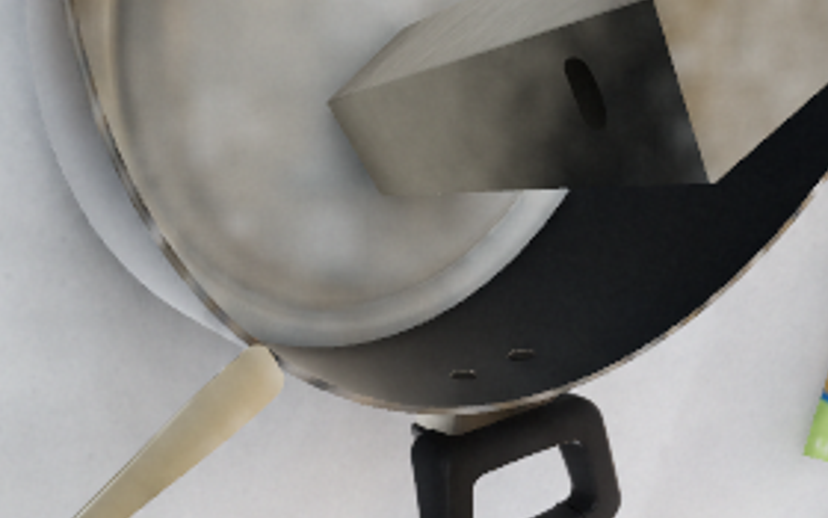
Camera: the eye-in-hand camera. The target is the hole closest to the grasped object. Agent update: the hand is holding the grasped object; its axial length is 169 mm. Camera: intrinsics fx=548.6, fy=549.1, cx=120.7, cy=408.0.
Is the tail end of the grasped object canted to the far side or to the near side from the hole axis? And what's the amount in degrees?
12° to the near side
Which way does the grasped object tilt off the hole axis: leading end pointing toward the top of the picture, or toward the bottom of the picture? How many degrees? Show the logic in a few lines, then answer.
Leading end at [274, 362]
30 mm back along its center line: [181, 446]
If it were straight, that would be at [180, 448]
The difference has a component of 0.6 px toward the top of the picture
At about 4.31 px/mm, that's 0.6 / 4.31 = 0.1 mm
Its tail end leans asin(0.1 / 30) = 0° that way
=> 0°
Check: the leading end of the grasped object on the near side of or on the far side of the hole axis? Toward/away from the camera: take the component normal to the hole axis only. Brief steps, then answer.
Leading end at [274, 362], hole at [587, 94]
Gap along the axis ≈ 87.7 mm
Pushed straight in, it lands at [569, 88]
Its miss has a component of 6.4 px to the far side
Scale that way ≈ 4.13 px/mm
Offset = 6.4 / 4.13 = 1.5 mm
=> Far side
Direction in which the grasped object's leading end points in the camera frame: [0.74, -0.65, 0.13]
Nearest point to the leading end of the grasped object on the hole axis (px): [285, 372]
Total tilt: 12°
